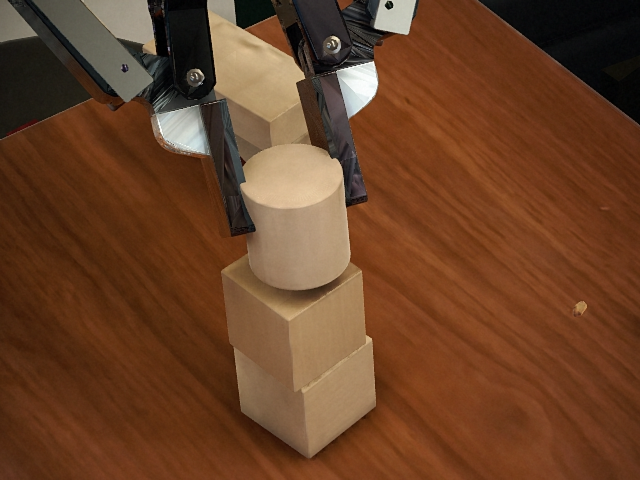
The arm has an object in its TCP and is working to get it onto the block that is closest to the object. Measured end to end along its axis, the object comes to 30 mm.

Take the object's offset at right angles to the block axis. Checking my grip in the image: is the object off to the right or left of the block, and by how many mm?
Right, 2.7 mm
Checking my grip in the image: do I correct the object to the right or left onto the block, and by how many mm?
Left, 2.7 mm
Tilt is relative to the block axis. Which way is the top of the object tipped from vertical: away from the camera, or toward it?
away
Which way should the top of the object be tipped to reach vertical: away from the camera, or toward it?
toward
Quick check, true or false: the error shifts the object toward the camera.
True
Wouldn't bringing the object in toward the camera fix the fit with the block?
No
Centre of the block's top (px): (291, 269)
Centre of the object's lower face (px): (299, 258)
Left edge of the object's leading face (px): (249, 262)
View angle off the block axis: 47°
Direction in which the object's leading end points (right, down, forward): [0.07, 0.77, 0.64]
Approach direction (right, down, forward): [0.05, 0.74, 0.67]
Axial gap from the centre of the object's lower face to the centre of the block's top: 5.6 mm
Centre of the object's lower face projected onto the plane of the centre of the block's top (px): (301, 272)
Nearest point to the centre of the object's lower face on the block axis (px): (290, 255)
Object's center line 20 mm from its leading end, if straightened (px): (295, 204)
